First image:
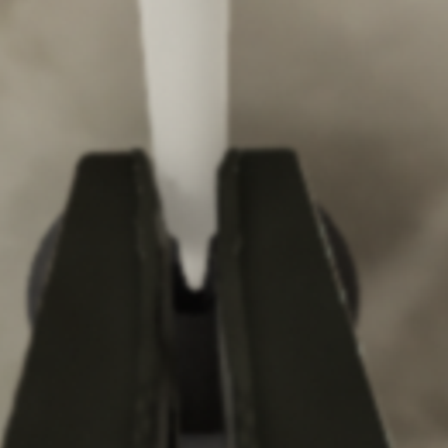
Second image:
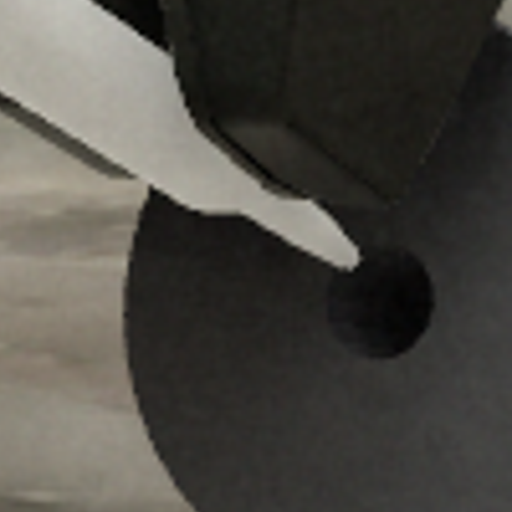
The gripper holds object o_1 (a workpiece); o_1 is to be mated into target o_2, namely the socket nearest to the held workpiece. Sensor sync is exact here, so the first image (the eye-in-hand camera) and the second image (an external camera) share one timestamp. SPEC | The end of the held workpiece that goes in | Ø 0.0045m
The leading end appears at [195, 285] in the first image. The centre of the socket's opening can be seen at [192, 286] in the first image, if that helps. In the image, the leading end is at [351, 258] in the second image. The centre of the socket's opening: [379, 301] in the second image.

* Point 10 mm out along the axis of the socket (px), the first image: [190, 216]
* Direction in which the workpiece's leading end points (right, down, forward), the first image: [0.08, 0.38, 0.92]
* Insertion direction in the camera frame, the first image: [0.06, 0.53, 0.84]
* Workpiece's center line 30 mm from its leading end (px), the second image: [35, 49]
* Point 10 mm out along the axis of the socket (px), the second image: [282, 282]
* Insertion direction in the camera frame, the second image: [0.50, 0.01, 0.87]
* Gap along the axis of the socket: 2.8 mm
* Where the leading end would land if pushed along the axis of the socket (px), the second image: [378, 264]
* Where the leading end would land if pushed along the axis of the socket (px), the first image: [195, 304]

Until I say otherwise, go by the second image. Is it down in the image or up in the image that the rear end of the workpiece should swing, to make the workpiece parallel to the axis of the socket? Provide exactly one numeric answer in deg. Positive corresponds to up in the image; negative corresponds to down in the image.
-9.5

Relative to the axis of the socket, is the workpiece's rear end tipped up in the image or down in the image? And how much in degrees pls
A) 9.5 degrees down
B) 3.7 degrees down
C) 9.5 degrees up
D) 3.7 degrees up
C

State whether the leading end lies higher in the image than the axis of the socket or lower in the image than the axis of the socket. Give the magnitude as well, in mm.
Higher, 1.6 mm

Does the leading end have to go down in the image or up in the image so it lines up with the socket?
Down

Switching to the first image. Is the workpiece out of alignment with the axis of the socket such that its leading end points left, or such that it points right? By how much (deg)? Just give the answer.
Right, 0.6 degrees

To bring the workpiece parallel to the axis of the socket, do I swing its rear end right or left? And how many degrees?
Right, 0.6 degrees

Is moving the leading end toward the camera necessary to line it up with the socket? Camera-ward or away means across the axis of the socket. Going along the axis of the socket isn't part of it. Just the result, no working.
No

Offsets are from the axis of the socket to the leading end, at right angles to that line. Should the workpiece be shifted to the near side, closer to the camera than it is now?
No
